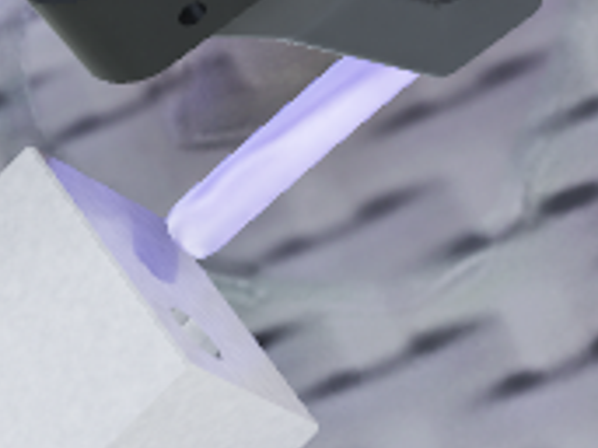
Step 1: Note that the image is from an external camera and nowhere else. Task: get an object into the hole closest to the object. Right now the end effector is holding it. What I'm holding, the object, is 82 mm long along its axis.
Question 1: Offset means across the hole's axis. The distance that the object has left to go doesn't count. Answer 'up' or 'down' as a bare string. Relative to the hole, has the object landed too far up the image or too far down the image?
up
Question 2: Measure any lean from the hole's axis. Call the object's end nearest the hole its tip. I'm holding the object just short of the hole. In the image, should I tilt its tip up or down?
Down
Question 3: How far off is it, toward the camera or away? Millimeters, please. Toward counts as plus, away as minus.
-4 mm
